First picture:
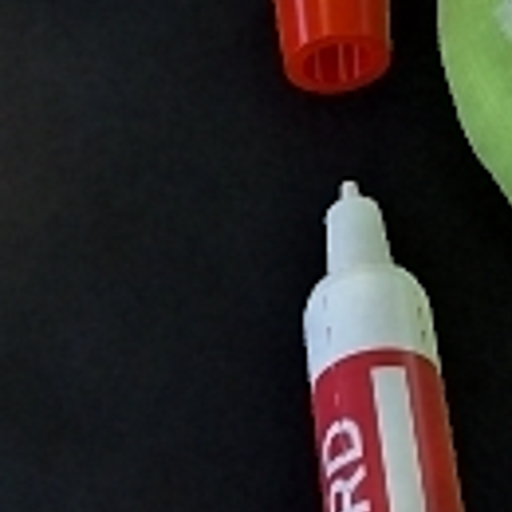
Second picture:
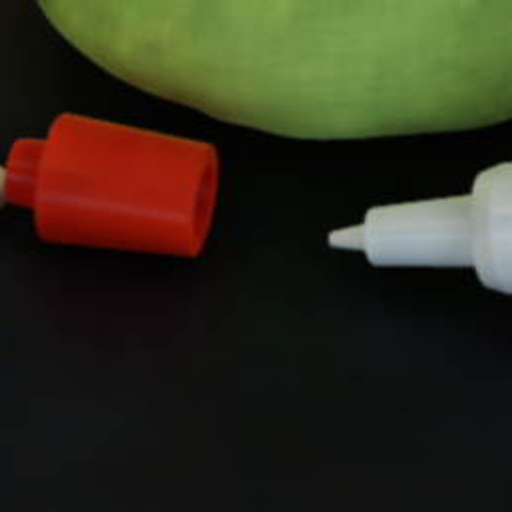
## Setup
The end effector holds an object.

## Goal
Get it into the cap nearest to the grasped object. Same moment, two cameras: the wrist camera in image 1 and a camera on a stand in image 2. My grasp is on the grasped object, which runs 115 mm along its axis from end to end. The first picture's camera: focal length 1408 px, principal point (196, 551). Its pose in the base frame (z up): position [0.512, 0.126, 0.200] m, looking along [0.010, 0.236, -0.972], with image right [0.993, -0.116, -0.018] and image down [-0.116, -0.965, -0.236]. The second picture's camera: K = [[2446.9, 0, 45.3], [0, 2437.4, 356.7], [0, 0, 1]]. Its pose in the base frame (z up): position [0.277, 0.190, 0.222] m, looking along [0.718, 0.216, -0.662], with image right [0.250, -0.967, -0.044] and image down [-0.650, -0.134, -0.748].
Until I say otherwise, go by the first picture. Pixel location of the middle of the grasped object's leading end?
(348, 184)
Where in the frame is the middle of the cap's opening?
(337, 64)
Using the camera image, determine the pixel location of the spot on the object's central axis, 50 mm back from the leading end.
(386, 459)
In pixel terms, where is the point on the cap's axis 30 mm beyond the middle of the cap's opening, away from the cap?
(354, 245)
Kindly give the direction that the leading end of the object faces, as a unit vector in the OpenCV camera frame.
[-0.05, -0.87, 0.49]
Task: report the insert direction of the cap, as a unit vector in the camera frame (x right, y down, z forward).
[-0.06, -0.97, 0.23]
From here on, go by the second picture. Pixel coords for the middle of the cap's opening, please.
(203, 201)
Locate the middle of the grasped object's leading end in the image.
(330, 239)
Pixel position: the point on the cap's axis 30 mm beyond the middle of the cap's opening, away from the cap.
(414, 234)
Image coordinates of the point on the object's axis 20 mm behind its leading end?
(469, 230)
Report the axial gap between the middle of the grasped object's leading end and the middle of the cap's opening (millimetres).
18 mm
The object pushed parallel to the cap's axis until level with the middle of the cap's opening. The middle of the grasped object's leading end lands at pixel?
(204, 219)
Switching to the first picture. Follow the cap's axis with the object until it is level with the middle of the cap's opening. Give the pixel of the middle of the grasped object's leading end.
(338, 77)
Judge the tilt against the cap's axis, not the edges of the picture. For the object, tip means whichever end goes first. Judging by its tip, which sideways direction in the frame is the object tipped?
Left
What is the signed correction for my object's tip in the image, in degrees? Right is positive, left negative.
2°
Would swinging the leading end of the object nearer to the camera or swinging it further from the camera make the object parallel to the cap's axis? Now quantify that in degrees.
nearer, 16 degrees
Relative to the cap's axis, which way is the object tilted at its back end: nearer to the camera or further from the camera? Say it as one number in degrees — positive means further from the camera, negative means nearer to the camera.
-16
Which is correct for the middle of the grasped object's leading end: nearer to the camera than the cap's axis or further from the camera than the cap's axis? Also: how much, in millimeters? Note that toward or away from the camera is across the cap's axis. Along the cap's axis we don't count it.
further, 4 mm
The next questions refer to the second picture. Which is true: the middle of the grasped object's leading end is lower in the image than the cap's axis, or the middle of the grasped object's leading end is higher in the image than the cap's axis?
lower
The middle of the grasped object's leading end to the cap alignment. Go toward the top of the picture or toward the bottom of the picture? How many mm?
up, 2 mm
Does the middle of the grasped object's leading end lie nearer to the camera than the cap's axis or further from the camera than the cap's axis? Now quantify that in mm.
further, 3 mm
